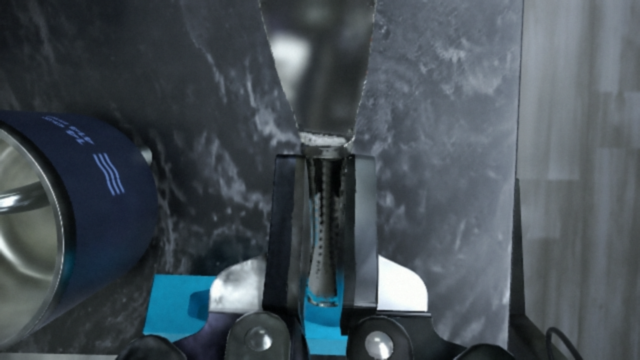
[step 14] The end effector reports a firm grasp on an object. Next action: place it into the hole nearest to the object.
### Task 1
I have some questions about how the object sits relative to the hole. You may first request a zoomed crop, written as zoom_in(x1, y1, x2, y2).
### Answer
zoom_in(280, 200, 440, 360)
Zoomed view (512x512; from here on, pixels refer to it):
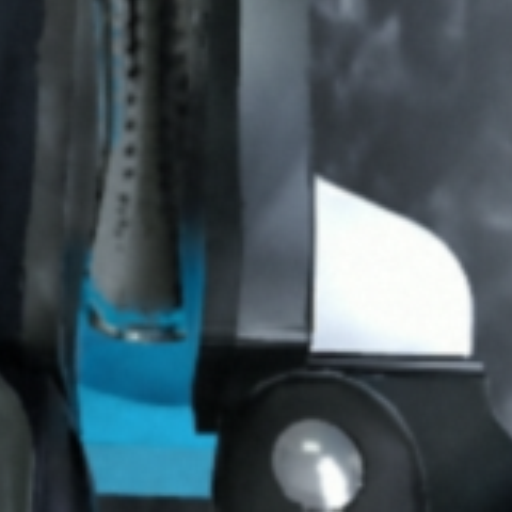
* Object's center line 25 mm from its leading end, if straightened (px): (148, 249)
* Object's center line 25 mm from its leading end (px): (150, 248)

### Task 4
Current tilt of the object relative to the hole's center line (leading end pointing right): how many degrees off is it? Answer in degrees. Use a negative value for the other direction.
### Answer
-1

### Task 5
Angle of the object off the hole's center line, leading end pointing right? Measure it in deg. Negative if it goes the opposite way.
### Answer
-1

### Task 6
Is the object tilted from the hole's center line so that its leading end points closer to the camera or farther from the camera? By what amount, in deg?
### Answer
0°
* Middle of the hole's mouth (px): (171, 349)
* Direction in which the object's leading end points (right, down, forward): [0.01, 0.51, 0.86]
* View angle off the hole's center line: 17°
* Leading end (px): (150, 318)
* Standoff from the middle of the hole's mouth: 18 mm

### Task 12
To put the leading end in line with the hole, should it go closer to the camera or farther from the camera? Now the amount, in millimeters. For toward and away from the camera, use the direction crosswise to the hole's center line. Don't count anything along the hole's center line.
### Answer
2 mm farther

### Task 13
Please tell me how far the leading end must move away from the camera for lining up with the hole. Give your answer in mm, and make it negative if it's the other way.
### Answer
2

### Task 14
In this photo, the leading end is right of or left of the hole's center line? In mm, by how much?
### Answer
3 mm left

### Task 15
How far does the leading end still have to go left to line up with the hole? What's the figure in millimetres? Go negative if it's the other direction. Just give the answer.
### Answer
-3
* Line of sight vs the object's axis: 18°
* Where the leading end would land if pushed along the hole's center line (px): (152, 360)
